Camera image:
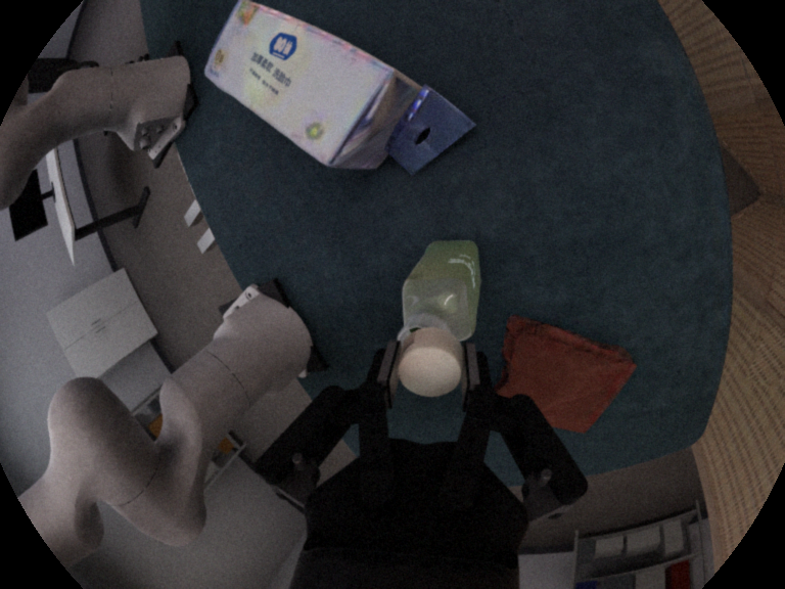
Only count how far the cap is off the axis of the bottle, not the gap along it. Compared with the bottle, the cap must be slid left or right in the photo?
Left

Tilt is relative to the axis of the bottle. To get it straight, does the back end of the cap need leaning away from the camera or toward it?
Away from the camera

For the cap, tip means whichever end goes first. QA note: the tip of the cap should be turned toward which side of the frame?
Right

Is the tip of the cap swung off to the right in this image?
No.
